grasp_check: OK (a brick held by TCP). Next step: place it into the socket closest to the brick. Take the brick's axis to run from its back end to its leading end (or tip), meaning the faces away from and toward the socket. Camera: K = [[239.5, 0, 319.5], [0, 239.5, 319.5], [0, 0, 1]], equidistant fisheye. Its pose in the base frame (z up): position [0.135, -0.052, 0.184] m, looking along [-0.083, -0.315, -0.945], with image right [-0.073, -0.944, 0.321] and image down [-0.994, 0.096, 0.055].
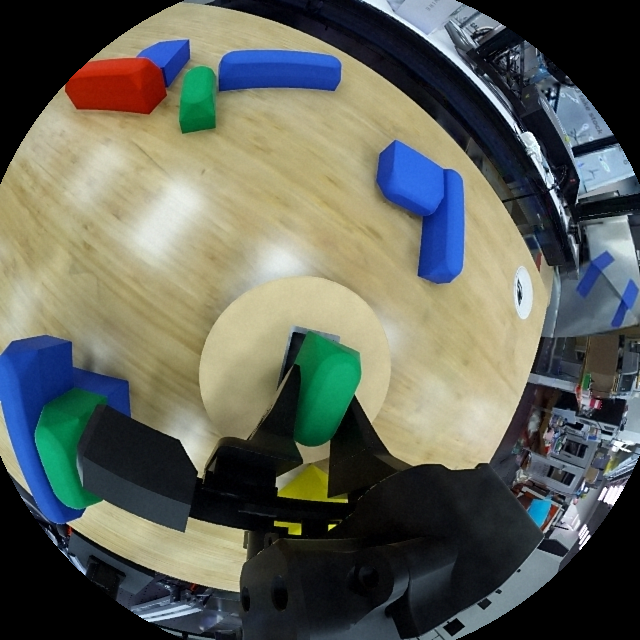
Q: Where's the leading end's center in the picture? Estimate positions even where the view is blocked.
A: (310,381)
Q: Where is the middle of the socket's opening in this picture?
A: (304,381)
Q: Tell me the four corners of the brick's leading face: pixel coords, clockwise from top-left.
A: (308,329), (348,347), (312,426), (271,415)
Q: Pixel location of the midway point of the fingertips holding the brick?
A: (315,377)
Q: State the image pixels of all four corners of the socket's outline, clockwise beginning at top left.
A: (292,331), (336,341), (316,423), (273,419)
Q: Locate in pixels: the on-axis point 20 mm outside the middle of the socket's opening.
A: (313,390)
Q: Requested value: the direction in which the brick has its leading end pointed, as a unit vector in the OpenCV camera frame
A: [-0.29, -0.09, 0.95]
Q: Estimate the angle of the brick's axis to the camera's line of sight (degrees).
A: 24.7°
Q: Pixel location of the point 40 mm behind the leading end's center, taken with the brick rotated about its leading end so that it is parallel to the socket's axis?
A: (331,403)
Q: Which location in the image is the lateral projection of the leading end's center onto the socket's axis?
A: (308,384)
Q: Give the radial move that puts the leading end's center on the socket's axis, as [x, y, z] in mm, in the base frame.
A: [-1.7, 1.7, 0.0]
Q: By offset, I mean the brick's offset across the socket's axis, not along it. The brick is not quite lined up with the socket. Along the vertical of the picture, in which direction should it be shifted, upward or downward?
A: Downward
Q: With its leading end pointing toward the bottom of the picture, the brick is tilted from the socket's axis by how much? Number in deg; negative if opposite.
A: -1.8
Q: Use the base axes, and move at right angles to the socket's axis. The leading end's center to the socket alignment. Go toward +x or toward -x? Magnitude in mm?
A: -x, 2 mm
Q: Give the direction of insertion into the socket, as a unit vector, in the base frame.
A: [0.00, 0.00, -1.00]
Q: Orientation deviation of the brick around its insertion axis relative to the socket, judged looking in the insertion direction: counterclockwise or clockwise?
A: clockwise
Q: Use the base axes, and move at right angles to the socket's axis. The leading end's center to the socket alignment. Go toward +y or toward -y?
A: +y
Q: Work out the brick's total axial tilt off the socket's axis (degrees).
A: 2.4°
